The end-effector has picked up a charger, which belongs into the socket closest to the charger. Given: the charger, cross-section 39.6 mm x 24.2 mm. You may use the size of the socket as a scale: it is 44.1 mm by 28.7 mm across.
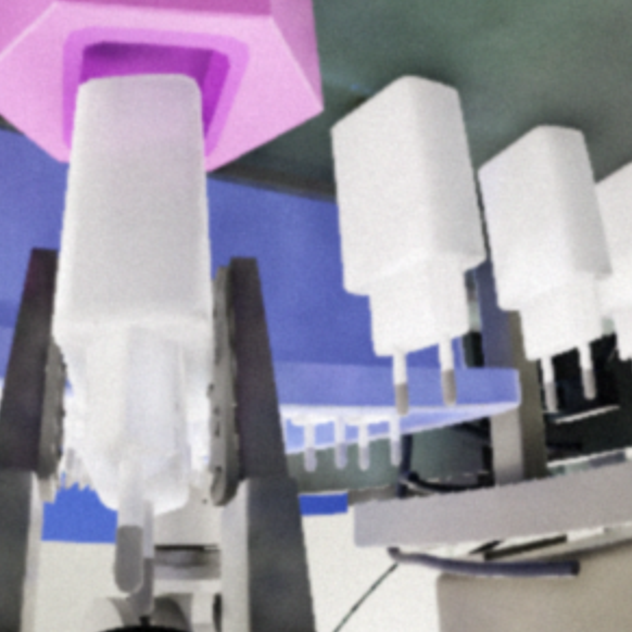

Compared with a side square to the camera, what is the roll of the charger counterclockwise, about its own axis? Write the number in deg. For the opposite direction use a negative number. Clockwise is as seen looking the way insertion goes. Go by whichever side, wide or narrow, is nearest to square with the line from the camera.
5.7
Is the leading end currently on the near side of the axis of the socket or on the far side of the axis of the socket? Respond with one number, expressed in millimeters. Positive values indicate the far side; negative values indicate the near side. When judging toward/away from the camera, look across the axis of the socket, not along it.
5.7
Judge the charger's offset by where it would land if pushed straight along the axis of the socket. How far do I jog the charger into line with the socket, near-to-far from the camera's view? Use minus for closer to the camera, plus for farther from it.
-5.7 mm
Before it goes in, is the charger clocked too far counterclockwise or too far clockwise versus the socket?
counterclockwise
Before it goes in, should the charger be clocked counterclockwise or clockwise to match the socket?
clockwise
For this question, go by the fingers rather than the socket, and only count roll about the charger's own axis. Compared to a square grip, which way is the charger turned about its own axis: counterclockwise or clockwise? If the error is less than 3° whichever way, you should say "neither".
Counterclockwise
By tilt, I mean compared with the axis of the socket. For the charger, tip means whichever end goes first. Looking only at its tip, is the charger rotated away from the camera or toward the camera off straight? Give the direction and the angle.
Away from the camera, 17.6°
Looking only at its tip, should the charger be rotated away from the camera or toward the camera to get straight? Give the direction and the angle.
Toward the camera, 17.6°
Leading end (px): x=144, y=142
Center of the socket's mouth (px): x=147, y=102
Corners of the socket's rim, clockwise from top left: x=80, y=38, x=235, y=49, x=200, y=152, x=75, y=144
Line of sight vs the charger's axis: 46.2°
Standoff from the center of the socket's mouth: 6.4 mm
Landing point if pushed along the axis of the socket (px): x=145, y=115
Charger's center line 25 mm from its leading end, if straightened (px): x=141, y=256
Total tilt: 17.6°
